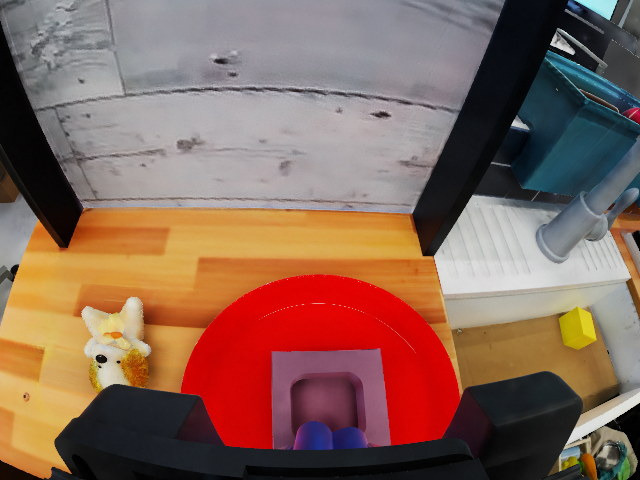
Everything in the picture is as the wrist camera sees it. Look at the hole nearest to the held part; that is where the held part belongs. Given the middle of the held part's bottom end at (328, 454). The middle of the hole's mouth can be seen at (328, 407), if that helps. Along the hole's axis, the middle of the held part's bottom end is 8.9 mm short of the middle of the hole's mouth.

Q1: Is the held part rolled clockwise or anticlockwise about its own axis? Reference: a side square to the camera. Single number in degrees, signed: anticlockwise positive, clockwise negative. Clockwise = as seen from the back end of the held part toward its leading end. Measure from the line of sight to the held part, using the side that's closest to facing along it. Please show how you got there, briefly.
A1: Across its leading end, its midline runs from (293, 447) to (362, 458)
Square to the camera, that would run from (293, 454) to (362, 452)
So it's rolled about 13° clockwise
So: -13
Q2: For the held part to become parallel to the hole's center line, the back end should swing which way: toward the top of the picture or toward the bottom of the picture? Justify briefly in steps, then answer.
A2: Leading end at (328, 454)
10 mm back along its center line: (328, 462)
If it were straight, that would be at (330, 455)
The difference has a component of 7.4 px toward the bottom of the picture
At about 1.92 px/mm, that's 7.4 / 1.92 = 3.9 mm
Its back end leans asin(3.9 / 10) = 23° that way, so its leading end points toward the top of the picture
So: up
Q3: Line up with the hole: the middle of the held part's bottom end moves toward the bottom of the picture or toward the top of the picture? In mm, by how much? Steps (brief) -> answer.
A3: Leading end at (328, 454), hole at (328, 407)
Gap along the axis ≈ 8.9 mm
Pushed straight in, it lands at (325, 453)
Its miss has a component of 45.3 px toward the bottom of the picture
Scale that way ≈ 1.74 px/mm
Offset = 45.3 / 1.74 = 26.0 mm
So: 26.0 mm up
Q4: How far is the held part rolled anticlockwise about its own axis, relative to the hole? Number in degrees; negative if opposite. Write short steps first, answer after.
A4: Across its leading end, its midline runs from (293, 447) to (362, 458)
Matched to the hole, that would run from (293, 454) to (362, 452)
So it's rolled about 13° clockwise
So: -13
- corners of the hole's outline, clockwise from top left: (289, 373), (361, 370), (367, 440), (292, 445)
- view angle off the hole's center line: 9°
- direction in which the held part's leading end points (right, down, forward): [0.01, 0.20, 0.98]
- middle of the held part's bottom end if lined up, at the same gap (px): (330, 406)
